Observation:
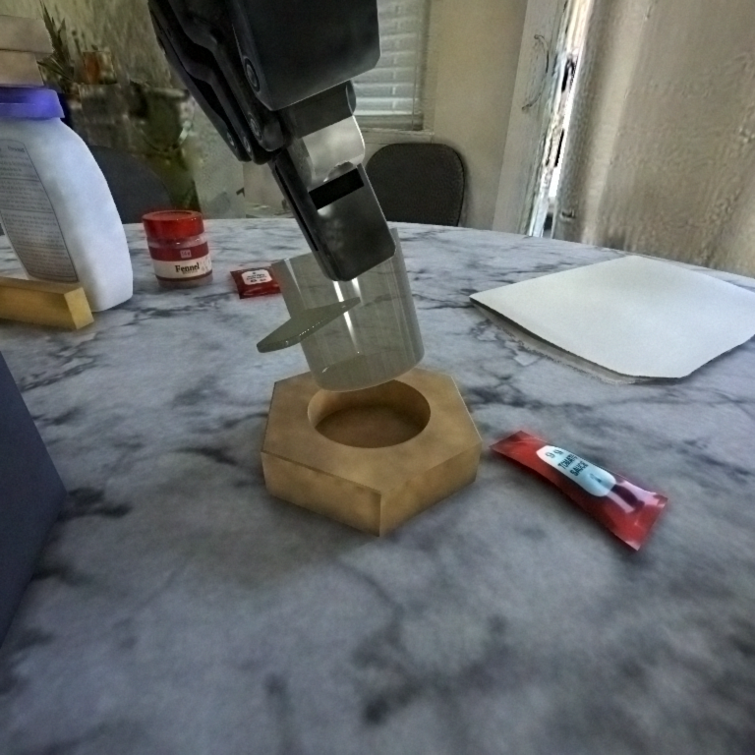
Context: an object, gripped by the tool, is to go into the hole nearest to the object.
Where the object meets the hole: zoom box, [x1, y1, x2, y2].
[230, 270, 470, 510]
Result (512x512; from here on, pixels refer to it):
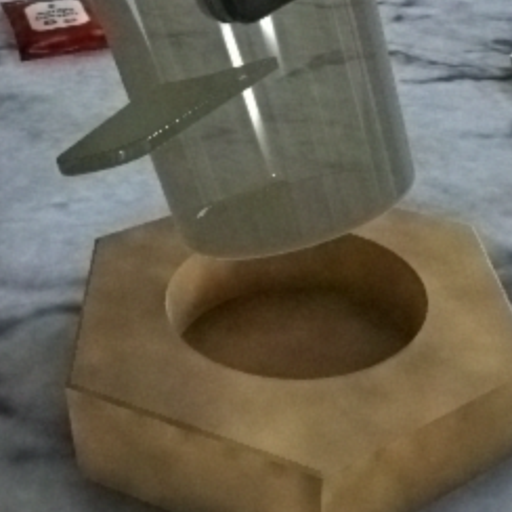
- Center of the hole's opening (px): (297, 293)
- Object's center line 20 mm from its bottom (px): (268, 106)
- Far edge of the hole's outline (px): (298, 226)
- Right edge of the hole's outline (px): (427, 295)
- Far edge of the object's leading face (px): (306, 177)
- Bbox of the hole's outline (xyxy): [166, 226, 427, 379]
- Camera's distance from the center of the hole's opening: 17.5 cm
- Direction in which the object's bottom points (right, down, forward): [0.27, 0.91, 0.32]
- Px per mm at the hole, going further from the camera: 3.0
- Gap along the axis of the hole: 18.3 mm
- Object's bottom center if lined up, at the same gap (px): (298, 210)
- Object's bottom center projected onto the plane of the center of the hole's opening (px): (298, 294)
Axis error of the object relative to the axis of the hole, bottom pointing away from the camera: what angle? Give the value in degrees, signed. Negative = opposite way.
-12
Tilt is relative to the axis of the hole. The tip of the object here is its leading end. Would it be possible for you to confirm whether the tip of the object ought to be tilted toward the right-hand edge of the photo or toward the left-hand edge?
It ought to be tilted toward the left-hand edge.
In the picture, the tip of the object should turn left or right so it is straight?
left
